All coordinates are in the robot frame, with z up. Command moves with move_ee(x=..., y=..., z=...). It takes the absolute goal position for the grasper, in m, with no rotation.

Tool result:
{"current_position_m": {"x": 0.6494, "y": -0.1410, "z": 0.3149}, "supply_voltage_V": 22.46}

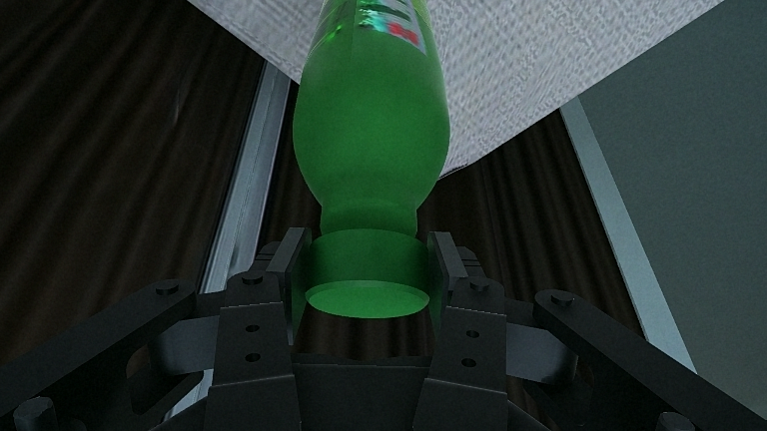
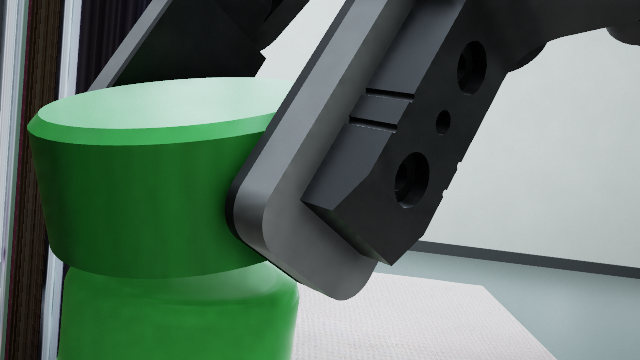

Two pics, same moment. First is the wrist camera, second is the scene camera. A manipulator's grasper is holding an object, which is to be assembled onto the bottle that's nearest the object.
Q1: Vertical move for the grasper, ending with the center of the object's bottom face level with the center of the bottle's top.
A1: move_ee(x=0.6494, y=-0.1410, z=0.3069)
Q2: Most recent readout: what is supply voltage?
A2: 22.46 V
